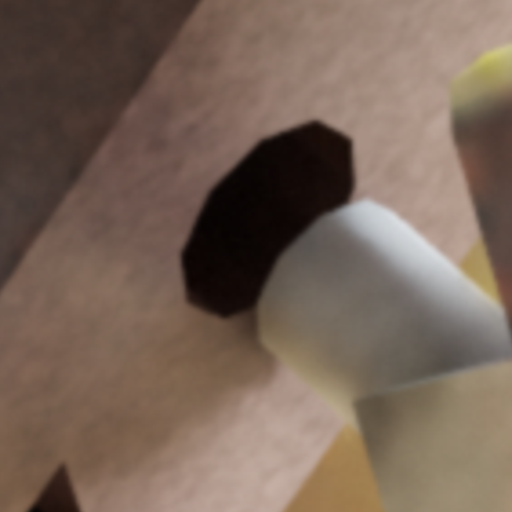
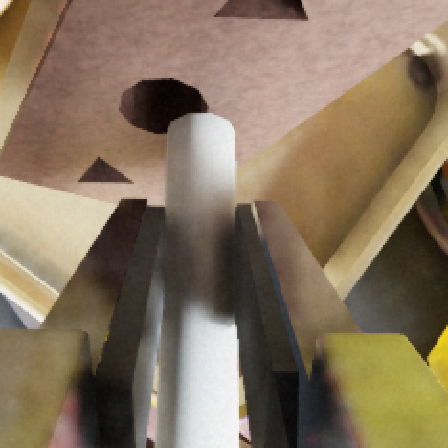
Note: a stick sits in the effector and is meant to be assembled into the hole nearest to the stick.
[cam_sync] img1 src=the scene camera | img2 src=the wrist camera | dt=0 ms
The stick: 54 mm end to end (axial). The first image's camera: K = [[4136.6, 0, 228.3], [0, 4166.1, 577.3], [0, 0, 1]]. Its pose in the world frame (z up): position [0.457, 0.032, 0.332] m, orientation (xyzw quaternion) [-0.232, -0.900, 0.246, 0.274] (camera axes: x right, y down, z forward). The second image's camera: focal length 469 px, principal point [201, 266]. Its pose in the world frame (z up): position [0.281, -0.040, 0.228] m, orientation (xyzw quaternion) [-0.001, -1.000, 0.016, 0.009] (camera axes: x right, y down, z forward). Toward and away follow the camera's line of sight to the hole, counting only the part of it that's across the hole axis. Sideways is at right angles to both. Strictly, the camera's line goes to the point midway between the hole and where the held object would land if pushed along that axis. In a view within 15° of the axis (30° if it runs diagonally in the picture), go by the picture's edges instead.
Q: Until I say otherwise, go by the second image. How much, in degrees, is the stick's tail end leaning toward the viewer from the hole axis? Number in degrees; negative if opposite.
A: -1.0

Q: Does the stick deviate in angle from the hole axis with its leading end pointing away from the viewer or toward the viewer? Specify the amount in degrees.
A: 1.0° toward

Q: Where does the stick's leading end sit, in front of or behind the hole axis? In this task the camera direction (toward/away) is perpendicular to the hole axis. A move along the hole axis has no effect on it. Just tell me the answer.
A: Behind

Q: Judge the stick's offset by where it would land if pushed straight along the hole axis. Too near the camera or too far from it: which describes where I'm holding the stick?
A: Too far from it.

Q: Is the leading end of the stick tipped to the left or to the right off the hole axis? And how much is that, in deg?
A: 1.1° right

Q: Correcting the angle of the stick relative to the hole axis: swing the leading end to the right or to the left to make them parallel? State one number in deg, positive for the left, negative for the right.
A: 1.1
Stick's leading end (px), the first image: [327, 277]
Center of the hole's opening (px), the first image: [269, 220]
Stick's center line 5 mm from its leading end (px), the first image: [375, 320]
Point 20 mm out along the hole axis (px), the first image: [474, 394]
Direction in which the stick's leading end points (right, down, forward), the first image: [-0.62, -0.60, 0.51]
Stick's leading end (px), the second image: [200, 133]
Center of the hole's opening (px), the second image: [163, 108]
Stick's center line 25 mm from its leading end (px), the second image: [199, 265]
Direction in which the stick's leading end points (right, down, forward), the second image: [0.01, -0.96, 0.29]
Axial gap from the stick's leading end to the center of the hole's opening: 0.7 mm
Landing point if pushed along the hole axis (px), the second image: [200, 129]
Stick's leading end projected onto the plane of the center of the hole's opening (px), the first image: [320, 271]
